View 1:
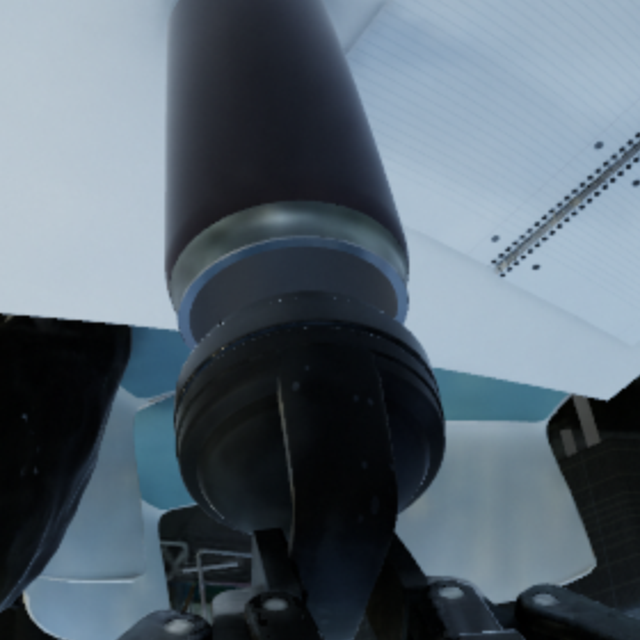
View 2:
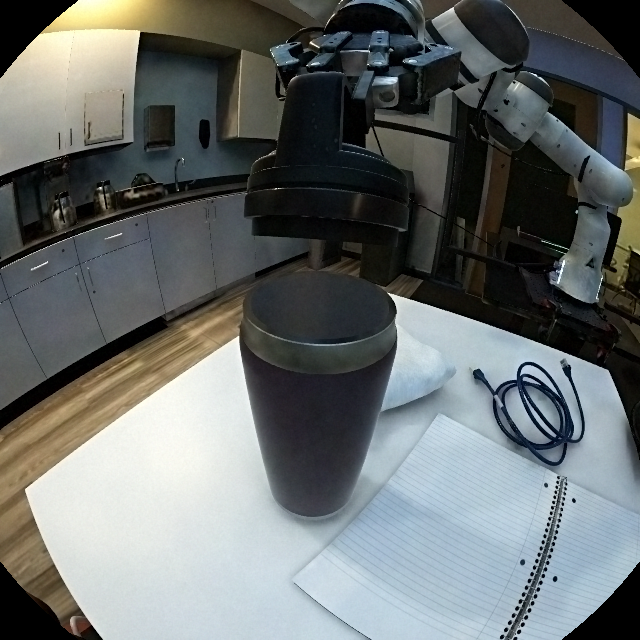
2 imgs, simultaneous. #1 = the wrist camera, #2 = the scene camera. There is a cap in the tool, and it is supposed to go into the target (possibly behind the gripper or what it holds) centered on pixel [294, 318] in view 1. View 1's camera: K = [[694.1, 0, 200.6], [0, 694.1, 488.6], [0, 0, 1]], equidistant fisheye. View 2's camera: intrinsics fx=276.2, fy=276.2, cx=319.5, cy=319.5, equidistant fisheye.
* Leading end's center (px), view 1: (303, 384)
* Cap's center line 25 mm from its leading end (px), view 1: (311, 445)
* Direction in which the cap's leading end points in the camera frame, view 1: [0.01, -0.78, 0.62]
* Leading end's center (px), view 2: (324, 239)
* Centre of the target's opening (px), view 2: (320, 298)
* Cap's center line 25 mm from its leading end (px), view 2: (328, 188)
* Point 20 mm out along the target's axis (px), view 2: (321, 261)
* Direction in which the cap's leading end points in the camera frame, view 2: [-0.08, 0.95, 0.30]
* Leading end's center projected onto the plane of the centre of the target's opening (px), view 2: (321, 293)
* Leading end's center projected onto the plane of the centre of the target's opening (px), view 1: (293, 308)
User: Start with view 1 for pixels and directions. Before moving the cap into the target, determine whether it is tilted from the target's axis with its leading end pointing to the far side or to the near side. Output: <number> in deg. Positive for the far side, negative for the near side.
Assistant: 14
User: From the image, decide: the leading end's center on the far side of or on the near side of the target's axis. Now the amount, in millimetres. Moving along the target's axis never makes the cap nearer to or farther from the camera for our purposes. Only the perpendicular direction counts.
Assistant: Near side, 5.5 mm
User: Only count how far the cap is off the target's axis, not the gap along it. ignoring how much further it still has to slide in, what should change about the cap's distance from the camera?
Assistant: make it farther
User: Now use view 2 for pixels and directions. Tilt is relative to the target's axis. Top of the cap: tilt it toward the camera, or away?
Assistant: Toward
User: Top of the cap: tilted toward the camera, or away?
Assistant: Away
